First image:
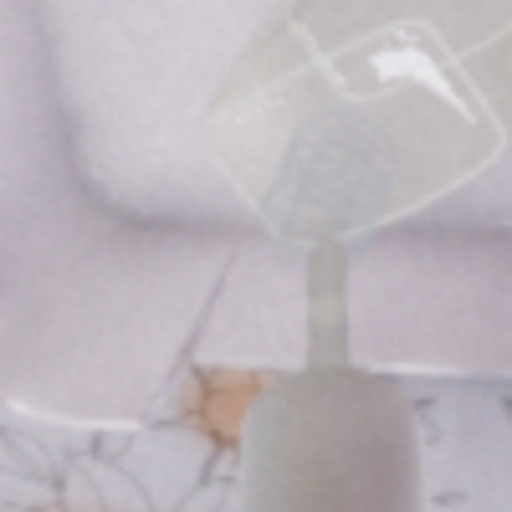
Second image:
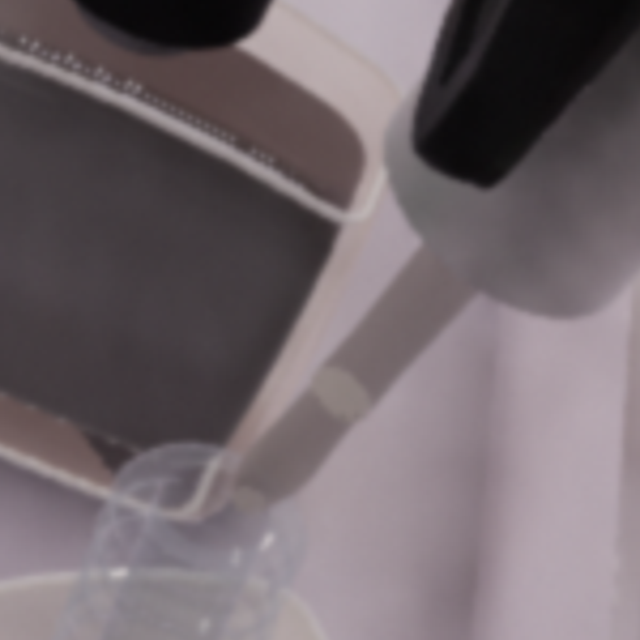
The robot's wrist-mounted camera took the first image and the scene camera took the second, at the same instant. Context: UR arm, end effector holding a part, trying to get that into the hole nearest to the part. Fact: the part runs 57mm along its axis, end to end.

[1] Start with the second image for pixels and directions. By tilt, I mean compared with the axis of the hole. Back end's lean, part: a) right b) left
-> a
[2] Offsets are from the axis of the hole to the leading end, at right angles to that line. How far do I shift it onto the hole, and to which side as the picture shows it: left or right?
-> 2 mm to the left
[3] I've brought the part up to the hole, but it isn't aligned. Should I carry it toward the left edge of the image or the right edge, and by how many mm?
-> The left edge, 2 mm
